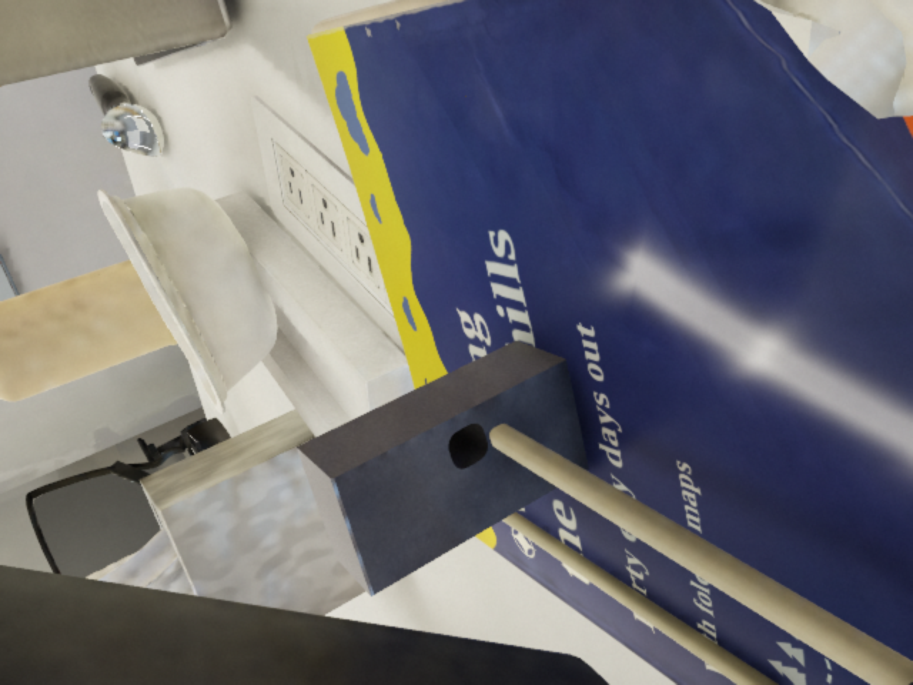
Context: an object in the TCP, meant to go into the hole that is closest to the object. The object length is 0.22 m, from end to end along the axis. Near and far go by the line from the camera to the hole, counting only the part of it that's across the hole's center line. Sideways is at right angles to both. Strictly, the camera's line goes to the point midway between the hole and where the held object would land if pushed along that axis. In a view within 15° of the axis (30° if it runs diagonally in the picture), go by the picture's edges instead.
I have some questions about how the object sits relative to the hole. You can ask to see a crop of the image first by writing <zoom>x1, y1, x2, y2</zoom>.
<zoom>420, 320, 590, 490</zoom>
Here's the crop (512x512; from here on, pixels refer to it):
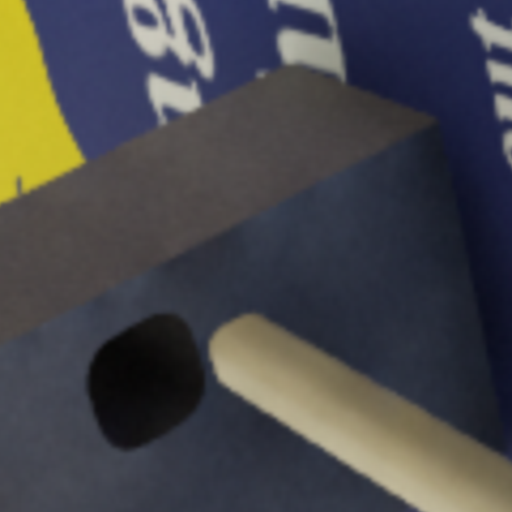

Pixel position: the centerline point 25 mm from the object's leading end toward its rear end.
[418, 457]

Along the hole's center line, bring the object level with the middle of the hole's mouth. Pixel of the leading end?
[183, 316]

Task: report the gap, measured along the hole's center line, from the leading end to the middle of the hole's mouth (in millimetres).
8.2 mm

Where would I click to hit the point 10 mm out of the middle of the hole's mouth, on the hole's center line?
[216, 425]

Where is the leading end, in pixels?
[241, 349]

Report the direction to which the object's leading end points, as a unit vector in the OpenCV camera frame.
[-0.43, -0.19, 0.88]

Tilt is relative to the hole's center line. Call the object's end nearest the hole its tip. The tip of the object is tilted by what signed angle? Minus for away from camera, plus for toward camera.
-6°

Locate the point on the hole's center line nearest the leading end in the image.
[203, 416]

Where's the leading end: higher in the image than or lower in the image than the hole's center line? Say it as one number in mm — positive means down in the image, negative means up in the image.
-5.8

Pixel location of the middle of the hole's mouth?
[146, 381]
